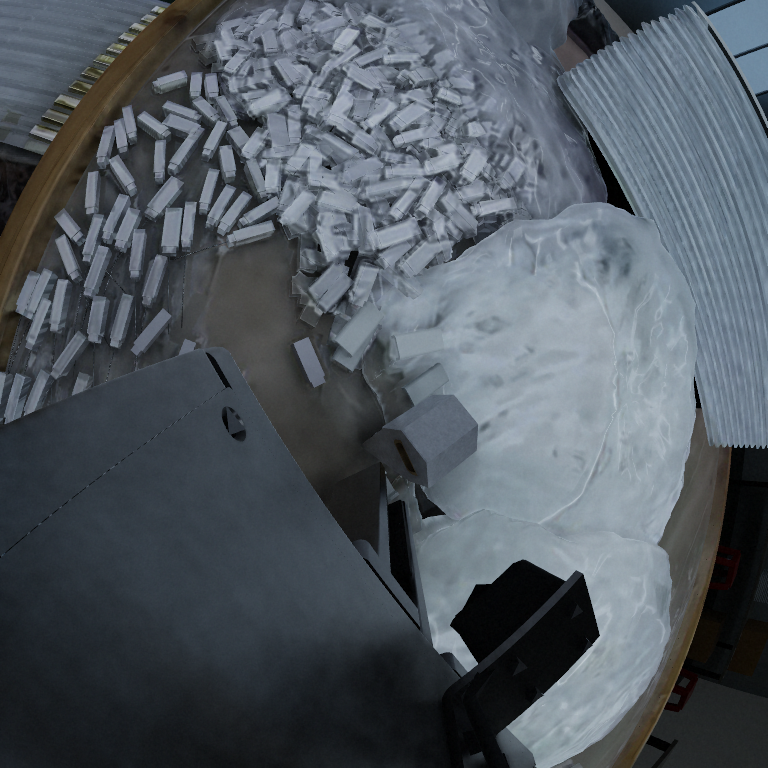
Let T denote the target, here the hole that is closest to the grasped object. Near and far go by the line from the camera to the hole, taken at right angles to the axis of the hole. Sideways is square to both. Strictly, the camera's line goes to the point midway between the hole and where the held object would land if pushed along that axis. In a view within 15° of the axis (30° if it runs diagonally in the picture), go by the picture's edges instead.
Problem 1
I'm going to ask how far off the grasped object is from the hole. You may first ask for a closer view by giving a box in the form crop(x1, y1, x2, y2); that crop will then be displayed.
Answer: crop(350, 420, 450, 520)
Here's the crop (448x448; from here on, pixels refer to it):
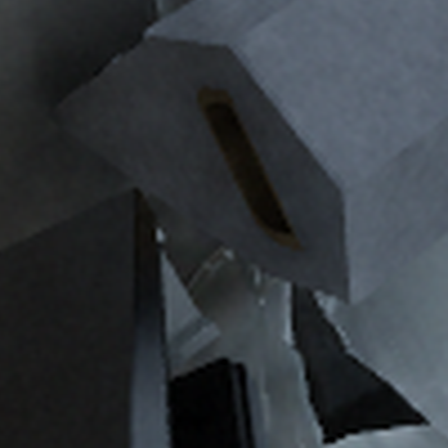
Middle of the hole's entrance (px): [246, 168]
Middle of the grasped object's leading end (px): [179, 276]
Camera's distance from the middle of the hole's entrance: 18.0 cm
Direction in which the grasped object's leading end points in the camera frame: [0.78, -0.51, 0.37]
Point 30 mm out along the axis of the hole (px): [13, 327]
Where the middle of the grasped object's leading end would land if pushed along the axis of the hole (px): [261, 218]
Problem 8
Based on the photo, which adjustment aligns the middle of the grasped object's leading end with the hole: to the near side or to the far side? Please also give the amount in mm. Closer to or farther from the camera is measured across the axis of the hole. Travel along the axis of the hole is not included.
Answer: Near side, 5 mm
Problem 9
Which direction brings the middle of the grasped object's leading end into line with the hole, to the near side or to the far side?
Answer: Near side
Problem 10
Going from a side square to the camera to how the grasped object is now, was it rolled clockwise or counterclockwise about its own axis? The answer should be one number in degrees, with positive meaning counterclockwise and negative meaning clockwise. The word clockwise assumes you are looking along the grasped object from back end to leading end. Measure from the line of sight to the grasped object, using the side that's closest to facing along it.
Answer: -26
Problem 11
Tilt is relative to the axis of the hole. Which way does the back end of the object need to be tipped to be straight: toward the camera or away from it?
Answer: The back end needs to be tipped toward the camera.
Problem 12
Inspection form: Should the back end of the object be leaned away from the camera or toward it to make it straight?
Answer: The back end should be leaned 4° toward the camera.
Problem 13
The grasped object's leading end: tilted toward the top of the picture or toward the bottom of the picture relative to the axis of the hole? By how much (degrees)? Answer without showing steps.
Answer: Up, 2 degrees
